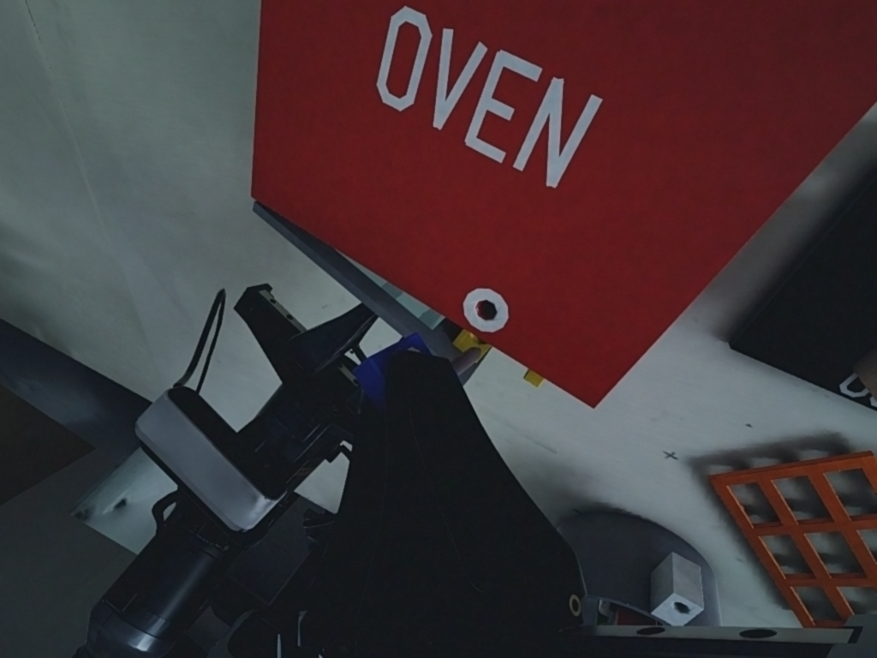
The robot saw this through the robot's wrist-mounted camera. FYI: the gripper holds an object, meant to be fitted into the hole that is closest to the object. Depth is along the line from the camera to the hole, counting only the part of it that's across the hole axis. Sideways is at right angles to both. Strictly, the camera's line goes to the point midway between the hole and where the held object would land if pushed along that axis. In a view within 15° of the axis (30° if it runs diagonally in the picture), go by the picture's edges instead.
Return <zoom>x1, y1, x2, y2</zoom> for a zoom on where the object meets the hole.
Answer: <zoom>420, 270, 550, 400</zoom>
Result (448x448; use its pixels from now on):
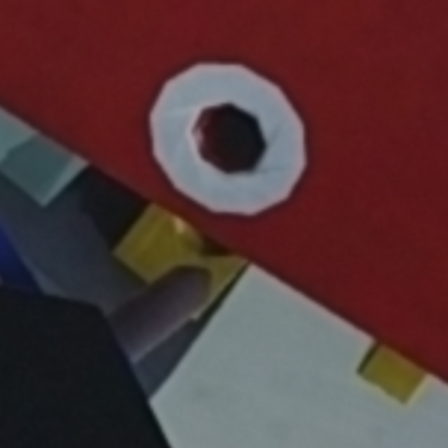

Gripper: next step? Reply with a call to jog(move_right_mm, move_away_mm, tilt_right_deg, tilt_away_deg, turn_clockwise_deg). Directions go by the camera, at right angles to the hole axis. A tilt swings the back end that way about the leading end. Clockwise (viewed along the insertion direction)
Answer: jog(-8.4, -8.6, 9, 2, 0)

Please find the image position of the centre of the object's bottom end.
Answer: (205, 274)

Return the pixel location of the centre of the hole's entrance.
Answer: (226, 140)

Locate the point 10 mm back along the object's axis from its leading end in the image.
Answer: (164, 304)

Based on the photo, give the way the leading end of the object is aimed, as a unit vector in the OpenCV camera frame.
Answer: [0.54, -0.30, 0.79]

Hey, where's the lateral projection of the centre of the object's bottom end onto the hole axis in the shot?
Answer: (187, 183)

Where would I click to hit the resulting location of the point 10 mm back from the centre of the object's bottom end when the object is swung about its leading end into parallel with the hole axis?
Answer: (173, 316)

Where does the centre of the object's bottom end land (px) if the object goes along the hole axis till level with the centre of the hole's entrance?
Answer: (241, 227)
